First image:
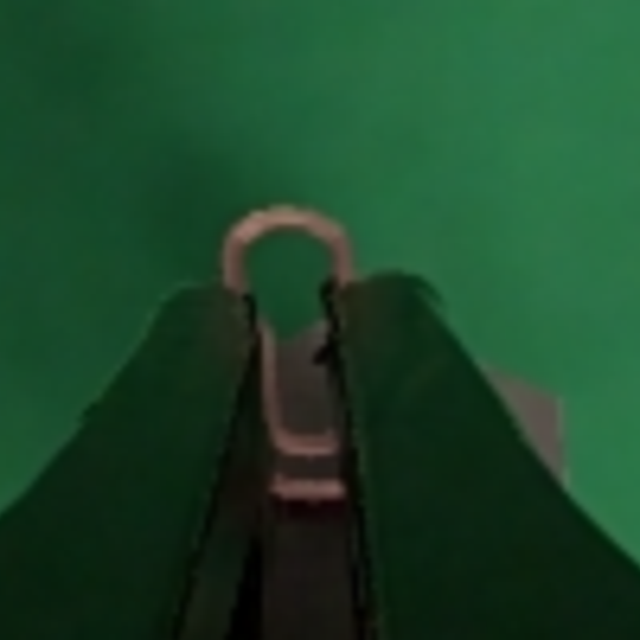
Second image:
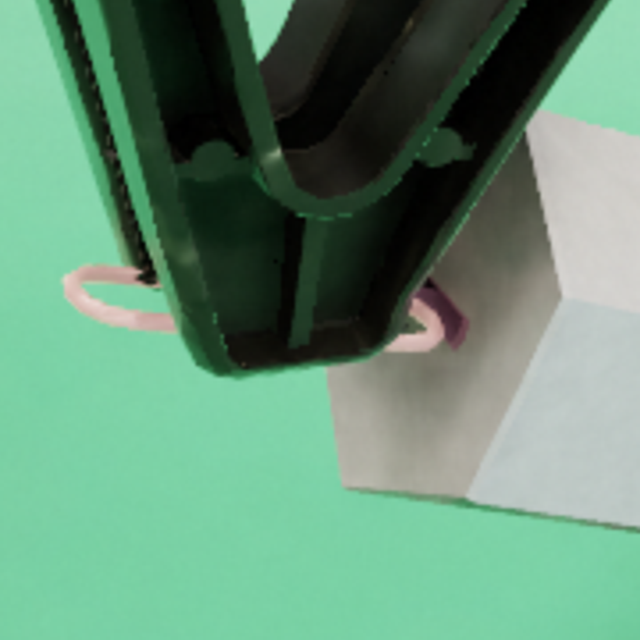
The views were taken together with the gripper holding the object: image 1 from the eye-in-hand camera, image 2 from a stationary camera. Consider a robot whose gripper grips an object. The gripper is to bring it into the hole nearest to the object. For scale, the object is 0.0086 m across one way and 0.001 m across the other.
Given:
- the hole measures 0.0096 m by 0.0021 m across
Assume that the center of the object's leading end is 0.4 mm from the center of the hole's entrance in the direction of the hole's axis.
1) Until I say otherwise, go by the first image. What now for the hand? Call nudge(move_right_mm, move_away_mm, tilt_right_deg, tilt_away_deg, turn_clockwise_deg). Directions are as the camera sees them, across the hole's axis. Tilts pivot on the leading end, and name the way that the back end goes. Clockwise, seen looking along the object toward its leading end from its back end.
nudge(2.6, -0.5, 0, -6, 0)
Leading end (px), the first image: (315, 497)
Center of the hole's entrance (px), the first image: (355, 504)
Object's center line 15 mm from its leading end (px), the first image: (305, 357)
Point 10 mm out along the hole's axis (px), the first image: (353, 428)
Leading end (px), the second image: (438, 321)
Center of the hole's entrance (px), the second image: (430, 299)
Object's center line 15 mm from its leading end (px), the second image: (249, 304)
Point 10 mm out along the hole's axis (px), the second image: (312, 274)
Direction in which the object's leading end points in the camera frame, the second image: [0.79, 0.18, 0.59]
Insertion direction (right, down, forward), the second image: [0.75, 0.27, 0.60]
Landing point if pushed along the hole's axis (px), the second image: (443, 322)
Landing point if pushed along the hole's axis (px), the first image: (315, 499)
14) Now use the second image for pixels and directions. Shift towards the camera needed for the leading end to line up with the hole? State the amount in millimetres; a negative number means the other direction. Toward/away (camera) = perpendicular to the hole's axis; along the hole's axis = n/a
-2.2
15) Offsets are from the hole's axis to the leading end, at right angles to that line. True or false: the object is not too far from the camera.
True
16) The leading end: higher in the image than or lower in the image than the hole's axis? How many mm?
1.4 mm lower
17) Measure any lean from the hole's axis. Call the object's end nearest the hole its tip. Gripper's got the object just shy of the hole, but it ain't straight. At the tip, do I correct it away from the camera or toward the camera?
Away
